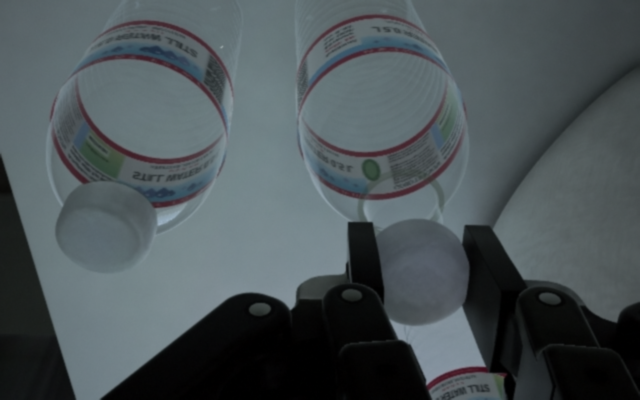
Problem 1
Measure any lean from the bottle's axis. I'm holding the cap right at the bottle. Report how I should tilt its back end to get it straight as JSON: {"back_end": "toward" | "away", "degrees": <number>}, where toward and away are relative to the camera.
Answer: {"back_end": "away", "degrees": 14}
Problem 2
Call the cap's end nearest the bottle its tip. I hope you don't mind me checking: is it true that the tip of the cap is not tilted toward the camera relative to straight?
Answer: Yes
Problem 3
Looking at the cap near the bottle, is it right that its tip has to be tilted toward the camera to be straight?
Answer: Yes
